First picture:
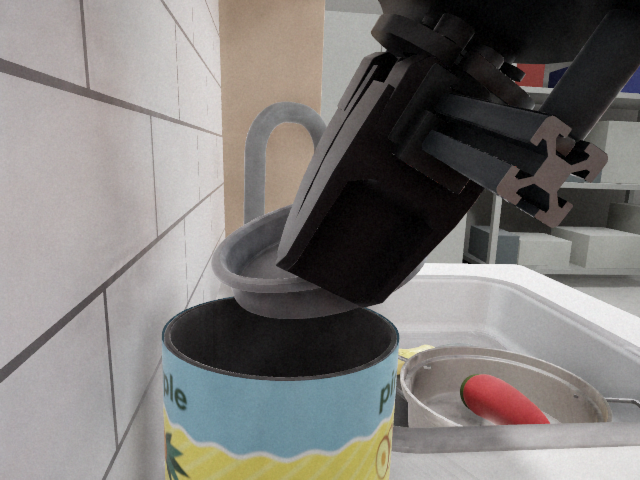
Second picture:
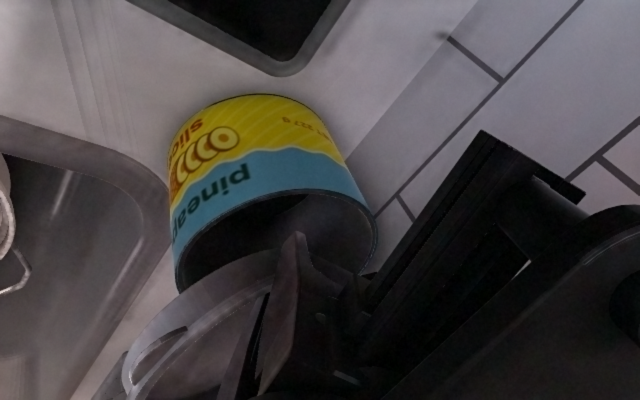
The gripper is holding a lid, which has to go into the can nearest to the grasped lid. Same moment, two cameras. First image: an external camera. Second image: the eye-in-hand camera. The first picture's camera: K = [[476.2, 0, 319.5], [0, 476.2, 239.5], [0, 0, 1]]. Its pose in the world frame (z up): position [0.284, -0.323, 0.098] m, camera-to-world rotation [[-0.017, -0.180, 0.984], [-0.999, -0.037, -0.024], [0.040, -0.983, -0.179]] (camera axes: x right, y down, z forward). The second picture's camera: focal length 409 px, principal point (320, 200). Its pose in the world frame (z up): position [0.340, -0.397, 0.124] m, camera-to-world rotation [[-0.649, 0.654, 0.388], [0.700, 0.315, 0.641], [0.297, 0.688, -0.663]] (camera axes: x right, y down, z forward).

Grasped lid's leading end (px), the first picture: (329, 264)
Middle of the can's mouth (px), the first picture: (283, 326)
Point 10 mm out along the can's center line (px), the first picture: (284, 292)
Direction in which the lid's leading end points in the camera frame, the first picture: [0.23, 0.90, 0.37]
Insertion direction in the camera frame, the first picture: [-0.04, 0.98, 0.18]
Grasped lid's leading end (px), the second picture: (232, 326)
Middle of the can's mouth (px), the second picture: (283, 265)
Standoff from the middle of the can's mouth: 15.3 mm
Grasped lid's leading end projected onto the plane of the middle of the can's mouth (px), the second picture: (224, 281)
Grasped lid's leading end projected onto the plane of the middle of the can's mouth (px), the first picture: (327, 312)
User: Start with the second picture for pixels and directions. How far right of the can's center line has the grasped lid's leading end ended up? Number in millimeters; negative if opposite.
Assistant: -18.3
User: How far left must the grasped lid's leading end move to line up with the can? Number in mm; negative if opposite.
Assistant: -18.3
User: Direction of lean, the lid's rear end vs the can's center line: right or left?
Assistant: Right
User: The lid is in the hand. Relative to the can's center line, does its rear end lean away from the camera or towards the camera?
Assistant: Away
